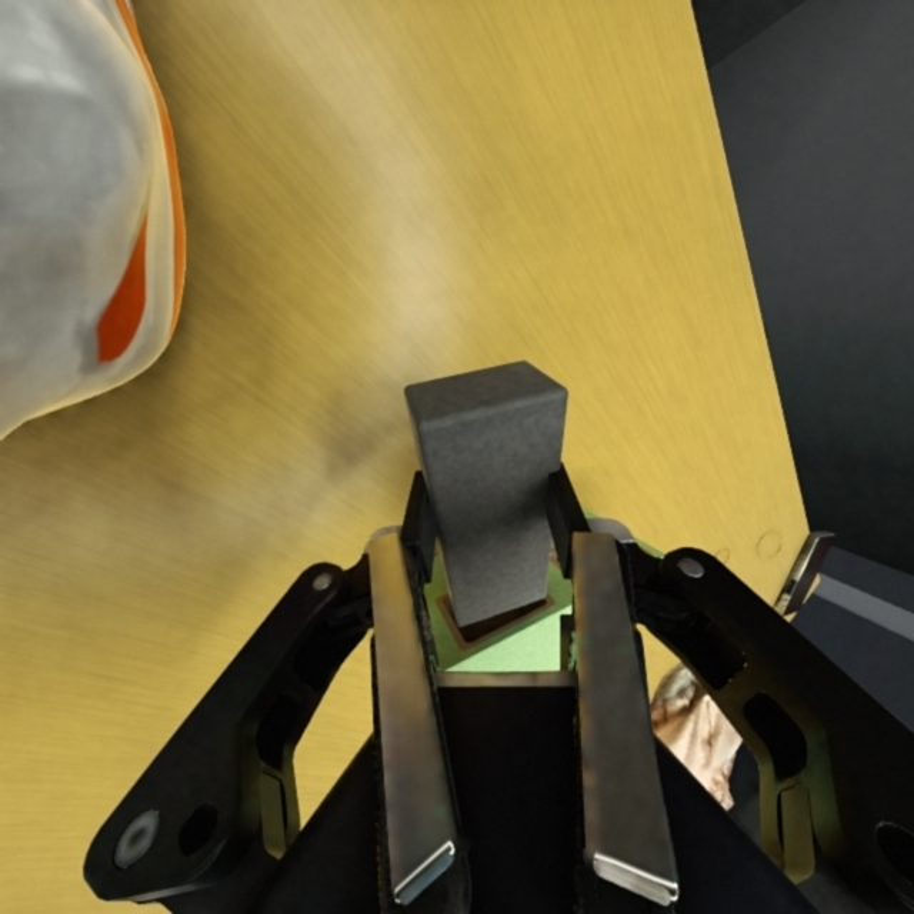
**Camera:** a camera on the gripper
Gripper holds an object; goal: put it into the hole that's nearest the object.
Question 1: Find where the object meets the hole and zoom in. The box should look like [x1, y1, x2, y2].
[220, 250, 690, 720]
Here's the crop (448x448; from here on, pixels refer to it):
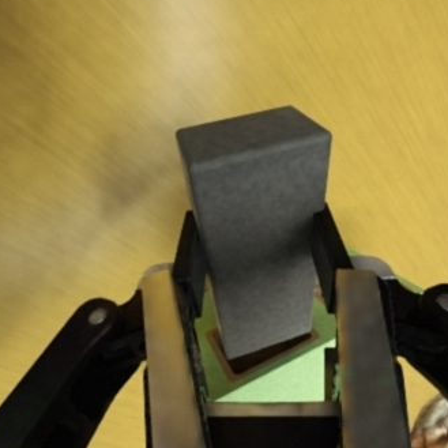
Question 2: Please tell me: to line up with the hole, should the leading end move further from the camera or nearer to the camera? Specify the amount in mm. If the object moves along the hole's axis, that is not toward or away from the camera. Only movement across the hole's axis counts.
2.7 mm nearer
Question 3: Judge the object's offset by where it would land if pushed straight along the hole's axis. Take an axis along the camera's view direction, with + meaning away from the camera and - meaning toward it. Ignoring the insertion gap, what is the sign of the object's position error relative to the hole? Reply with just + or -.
+
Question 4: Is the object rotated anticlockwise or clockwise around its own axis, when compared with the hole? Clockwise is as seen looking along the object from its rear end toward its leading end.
Clockwise
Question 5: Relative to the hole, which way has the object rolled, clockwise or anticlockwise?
Clockwise
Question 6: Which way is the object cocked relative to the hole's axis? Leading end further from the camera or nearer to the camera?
Further
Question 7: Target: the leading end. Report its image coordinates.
(260, 321)
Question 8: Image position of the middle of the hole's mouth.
(261, 335)
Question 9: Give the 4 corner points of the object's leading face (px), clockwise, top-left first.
(214, 311), (287, 288), (312, 333), (228, 361)
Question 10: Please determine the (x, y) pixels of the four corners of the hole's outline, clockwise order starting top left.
(211, 333), (281, 303), (313, 337), (235, 376)
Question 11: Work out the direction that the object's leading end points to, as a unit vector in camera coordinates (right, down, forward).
[0.11, 0.80, 0.58]
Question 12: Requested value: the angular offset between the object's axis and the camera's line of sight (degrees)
31
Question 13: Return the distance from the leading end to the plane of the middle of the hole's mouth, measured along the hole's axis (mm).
7.5
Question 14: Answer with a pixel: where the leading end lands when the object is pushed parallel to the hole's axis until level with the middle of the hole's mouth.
(261, 331)
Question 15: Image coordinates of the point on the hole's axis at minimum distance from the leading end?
(260, 325)
